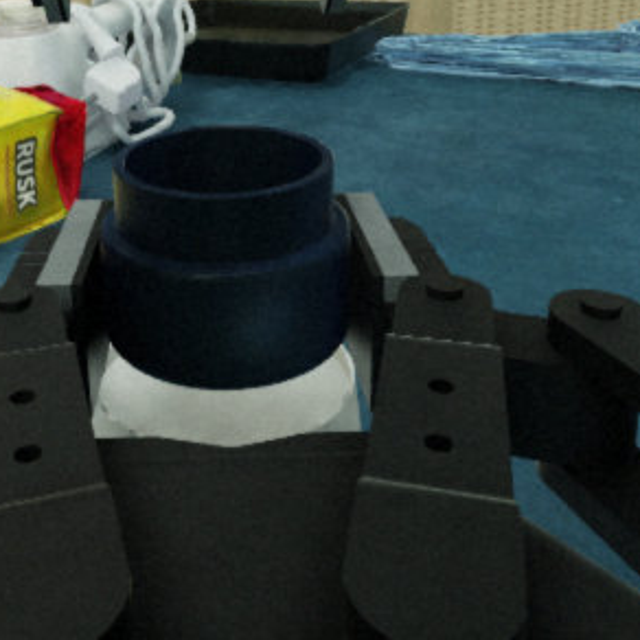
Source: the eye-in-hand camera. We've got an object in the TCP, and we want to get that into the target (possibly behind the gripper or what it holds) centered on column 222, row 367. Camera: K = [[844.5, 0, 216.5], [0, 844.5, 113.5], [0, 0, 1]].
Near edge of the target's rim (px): [224, 449]
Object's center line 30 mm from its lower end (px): [223, 162]
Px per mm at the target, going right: 4.9
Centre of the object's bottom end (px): [227, 325]
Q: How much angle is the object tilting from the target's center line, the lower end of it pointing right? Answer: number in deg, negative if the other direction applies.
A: 0
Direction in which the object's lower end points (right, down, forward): [0.03, 0.96, 0.28]
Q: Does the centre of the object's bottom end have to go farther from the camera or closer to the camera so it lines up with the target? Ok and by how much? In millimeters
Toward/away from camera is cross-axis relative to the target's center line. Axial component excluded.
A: Farther, 21.1 mm
